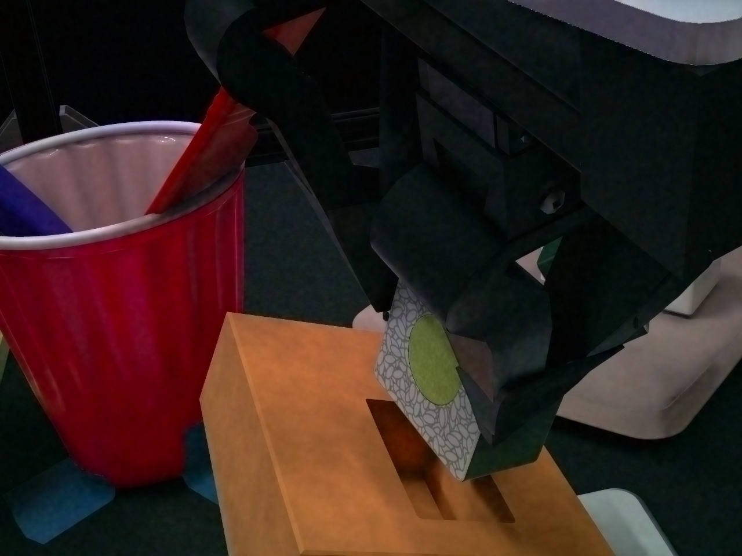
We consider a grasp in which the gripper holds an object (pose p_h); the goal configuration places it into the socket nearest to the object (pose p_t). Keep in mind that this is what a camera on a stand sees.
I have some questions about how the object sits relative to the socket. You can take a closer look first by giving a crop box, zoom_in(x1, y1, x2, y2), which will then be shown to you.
zoom_in(270, 236, 590, 556)
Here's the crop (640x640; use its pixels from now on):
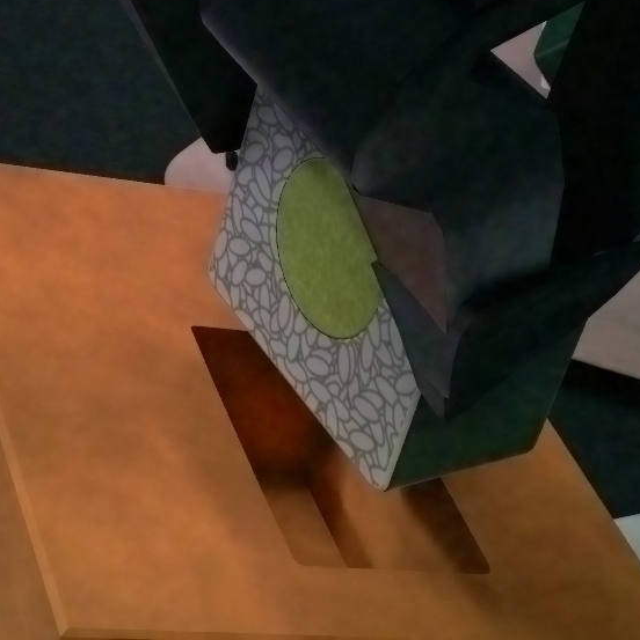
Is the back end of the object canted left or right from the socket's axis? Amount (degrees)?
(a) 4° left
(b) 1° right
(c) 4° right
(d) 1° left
a
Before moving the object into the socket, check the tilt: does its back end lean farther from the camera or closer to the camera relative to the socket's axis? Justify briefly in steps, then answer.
Leading end at [362, 366]
10 mm back along its center line: [386, 297]
If it were straight, that would be at [395, 294]
The difference has a component of 5.3 px closer to the camera
At about 4.45 px/mm, that's 5.3 / 4.45 = 1.2 mm
Its back end leans asin(1.2 / 10) = 7° that way, so its leading end points farther from the camera
So: closer
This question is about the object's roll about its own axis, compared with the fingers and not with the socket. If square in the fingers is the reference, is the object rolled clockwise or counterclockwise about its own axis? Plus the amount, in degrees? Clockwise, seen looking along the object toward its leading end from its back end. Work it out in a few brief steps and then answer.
Across its leading end, its midline runs from [276, 265] to [457, 480]
Square in the fingers, that would run from [281, 264] to [453, 481]
So it's rolled about 2° counterclockwise
So: counterclockwise, 2°
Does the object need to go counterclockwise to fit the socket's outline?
No
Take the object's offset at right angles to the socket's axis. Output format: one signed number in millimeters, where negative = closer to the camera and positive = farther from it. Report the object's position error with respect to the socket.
-4.1
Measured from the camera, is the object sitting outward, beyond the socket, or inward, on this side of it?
Inward
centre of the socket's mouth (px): [333, 443]
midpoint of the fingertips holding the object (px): [386, 253]
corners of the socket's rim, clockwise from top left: [186, 324], [364, 342], [495, 574], [295, 565]
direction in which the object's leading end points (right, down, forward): [-0.22, 0.83, 0.52]
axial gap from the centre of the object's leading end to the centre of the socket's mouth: 13.4 mm
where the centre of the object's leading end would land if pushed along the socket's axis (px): [319, 458]
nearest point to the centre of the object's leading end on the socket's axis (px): [375, 352]
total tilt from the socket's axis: 8°
